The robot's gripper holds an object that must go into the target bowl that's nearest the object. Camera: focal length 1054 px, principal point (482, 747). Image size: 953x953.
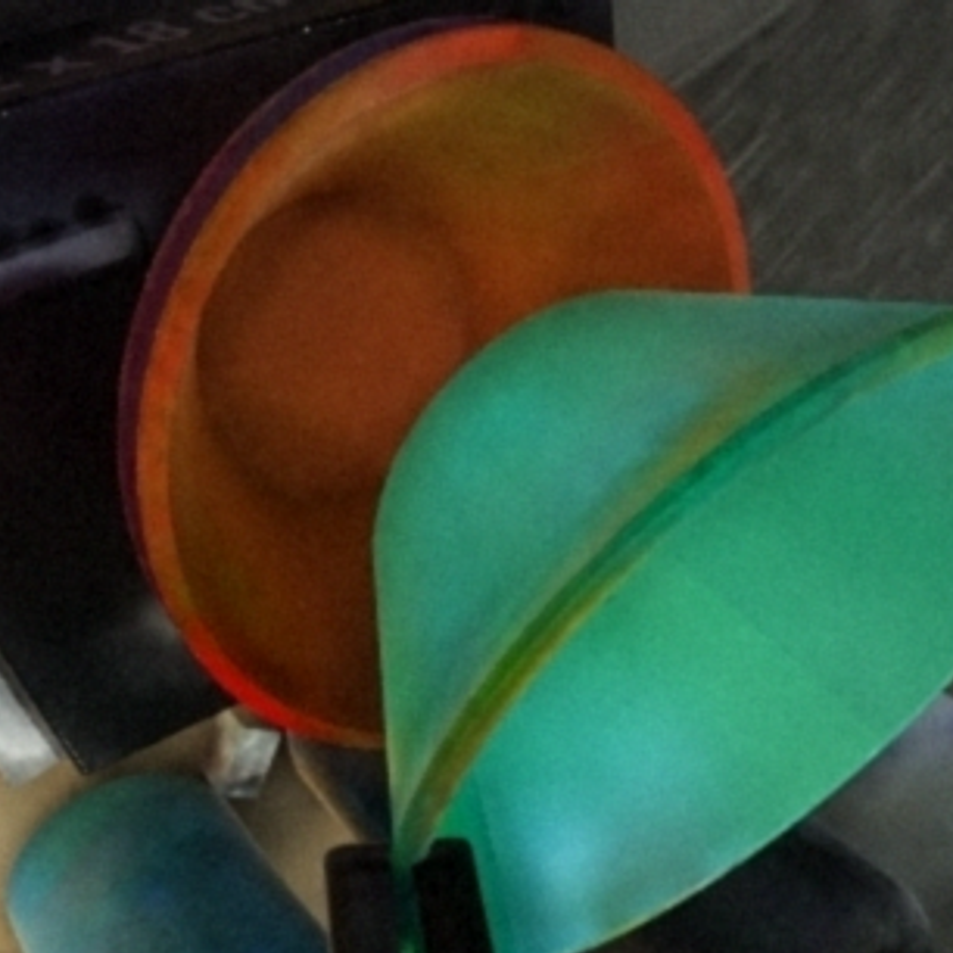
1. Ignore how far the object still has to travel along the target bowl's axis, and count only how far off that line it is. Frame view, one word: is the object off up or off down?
up
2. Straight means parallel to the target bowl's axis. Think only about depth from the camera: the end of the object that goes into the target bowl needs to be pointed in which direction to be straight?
Away from the camera
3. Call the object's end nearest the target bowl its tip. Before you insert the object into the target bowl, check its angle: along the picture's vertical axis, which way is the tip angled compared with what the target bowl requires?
Up
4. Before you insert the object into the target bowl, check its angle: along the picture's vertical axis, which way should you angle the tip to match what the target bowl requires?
Down
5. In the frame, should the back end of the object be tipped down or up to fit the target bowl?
up
